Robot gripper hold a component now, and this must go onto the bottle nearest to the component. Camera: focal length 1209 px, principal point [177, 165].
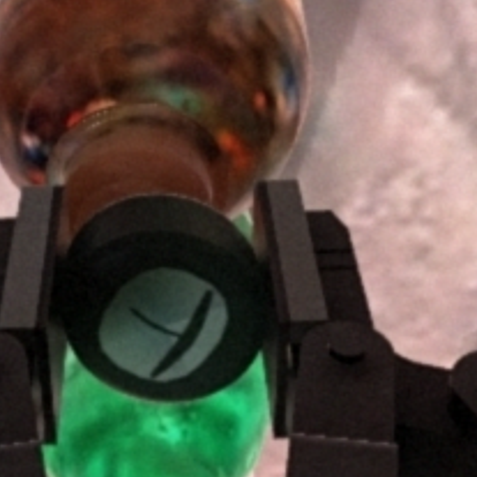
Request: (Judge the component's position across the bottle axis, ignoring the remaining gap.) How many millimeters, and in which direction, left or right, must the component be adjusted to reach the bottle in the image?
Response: 5 mm, left

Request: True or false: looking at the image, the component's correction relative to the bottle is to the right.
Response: False

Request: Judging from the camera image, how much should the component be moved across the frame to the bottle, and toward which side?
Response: 5 mm toward the left

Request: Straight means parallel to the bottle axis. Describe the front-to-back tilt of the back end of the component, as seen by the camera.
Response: Leaning toward the camera

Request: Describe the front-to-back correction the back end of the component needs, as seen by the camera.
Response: Leaning away from the camera

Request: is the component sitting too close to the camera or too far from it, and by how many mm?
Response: too close to the camera, 1 mm
